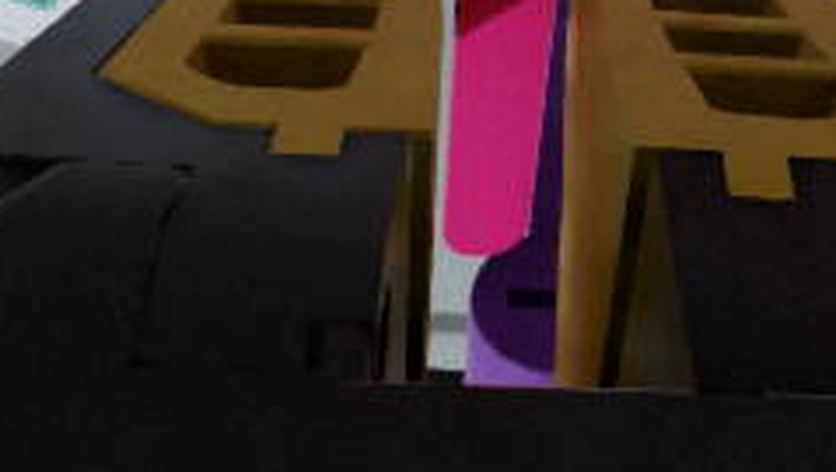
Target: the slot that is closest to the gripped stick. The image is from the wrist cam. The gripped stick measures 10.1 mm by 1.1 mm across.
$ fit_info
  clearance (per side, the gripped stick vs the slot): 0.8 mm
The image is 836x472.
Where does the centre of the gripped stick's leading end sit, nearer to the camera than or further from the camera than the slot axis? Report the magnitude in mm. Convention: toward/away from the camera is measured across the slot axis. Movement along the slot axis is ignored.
nearer, 3.9 mm
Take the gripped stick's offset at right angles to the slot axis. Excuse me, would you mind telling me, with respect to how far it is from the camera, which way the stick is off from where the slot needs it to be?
Too near the camera
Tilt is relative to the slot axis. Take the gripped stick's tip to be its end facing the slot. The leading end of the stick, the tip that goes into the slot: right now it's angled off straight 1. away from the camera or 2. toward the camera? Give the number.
2
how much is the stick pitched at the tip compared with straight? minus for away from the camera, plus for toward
+2°
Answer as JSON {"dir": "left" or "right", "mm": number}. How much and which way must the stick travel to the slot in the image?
{"dir": "right", "mm": 9.2}
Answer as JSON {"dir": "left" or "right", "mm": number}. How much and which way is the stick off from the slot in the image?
{"dir": "left", "mm": 9.2}
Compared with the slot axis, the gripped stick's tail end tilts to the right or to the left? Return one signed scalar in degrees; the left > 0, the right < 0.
-1
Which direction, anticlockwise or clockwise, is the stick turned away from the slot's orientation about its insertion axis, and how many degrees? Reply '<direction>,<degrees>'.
anticlockwise,12
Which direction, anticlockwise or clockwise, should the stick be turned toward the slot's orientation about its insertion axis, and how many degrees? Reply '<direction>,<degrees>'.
clockwise,12
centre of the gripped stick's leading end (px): (482, 253)
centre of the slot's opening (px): (555, 299)
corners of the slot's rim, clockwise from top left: (507, 287), (602, 292), (603, 311), (507, 306)
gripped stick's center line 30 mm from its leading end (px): (500, 64)
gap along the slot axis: 12.6 mm
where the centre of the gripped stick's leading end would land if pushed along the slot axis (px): (477, 318)
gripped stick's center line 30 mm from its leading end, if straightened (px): (496, 70)
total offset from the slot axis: 9.9 mm
